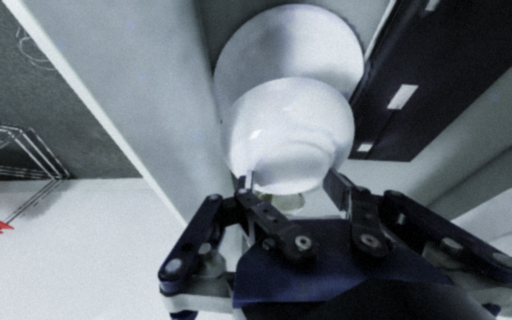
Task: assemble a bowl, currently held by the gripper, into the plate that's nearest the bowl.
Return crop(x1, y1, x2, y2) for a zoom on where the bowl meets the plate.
crop(210, 0, 470, 260)
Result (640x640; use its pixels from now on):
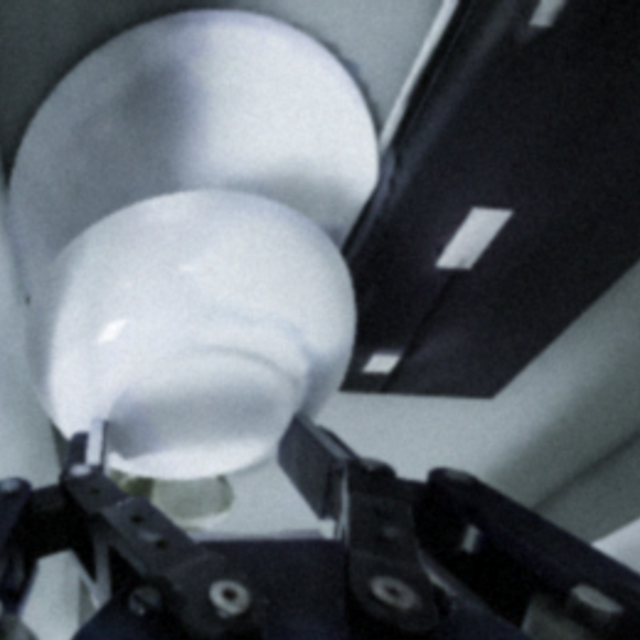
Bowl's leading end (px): [183, 354]
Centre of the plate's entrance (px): [186, 246]
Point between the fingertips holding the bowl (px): [191, 432]
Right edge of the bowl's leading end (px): [352, 314]
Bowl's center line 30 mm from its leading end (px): [194, 407]
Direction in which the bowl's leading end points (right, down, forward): [-0.02, -0.72, 0.69]
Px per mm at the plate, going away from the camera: 1.9
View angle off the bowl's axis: 42 degrees
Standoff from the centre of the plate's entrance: 51.6 mm
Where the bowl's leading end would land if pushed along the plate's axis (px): [171, 286]
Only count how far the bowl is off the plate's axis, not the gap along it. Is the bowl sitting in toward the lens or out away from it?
out
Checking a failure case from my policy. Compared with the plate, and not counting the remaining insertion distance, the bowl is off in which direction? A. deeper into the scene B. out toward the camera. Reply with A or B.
A
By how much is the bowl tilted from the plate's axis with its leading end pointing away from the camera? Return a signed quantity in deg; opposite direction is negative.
0
